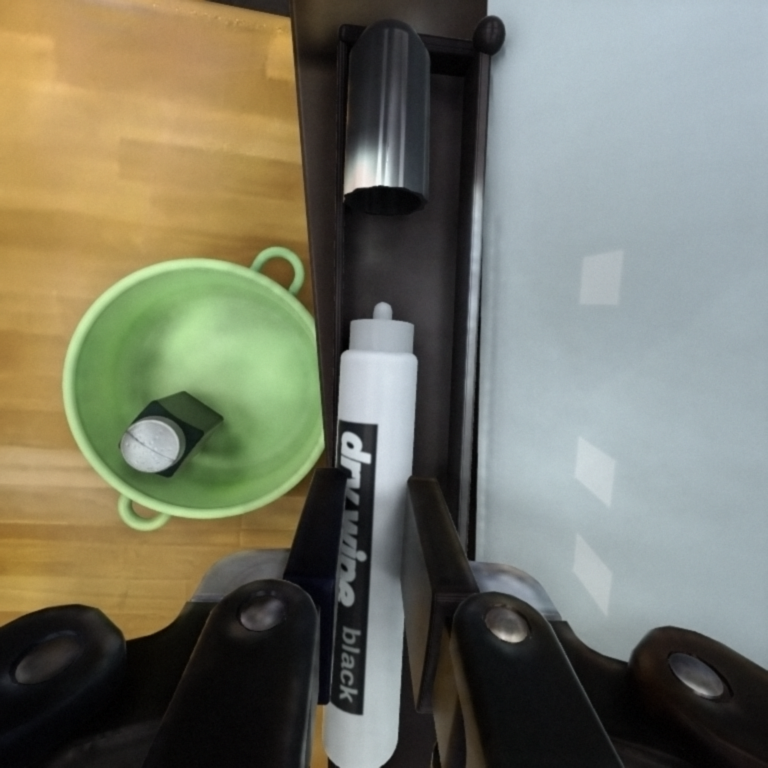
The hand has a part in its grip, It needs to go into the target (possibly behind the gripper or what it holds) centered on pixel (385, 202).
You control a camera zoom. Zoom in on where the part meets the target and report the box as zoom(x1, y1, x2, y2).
zoom(190, 150, 610, 570)
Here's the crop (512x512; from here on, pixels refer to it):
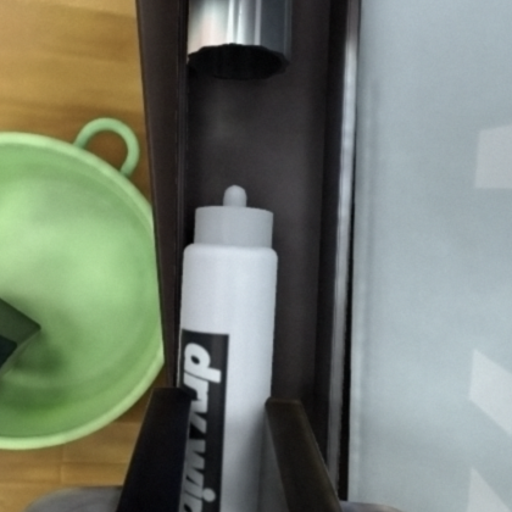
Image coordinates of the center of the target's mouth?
(238, 63)
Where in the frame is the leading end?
(235, 185)
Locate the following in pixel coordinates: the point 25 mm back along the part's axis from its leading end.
(228, 318)
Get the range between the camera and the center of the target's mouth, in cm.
9.5 cm
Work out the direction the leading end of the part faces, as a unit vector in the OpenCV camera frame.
[0.05, -1.00, -0.01]
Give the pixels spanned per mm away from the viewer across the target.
2.0
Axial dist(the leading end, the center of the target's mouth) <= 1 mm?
No
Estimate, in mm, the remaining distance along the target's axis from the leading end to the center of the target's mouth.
21.2 mm
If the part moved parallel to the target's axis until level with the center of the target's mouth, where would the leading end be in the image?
(239, 67)
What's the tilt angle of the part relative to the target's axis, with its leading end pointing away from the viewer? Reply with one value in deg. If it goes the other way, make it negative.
+5
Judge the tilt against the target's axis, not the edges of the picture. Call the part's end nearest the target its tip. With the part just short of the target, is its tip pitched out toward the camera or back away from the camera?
Back away from the camera
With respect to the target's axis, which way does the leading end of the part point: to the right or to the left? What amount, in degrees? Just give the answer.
Right, 1°
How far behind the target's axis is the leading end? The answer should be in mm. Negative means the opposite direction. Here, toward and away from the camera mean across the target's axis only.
+1.8
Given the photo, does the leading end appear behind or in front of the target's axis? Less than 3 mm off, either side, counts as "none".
none
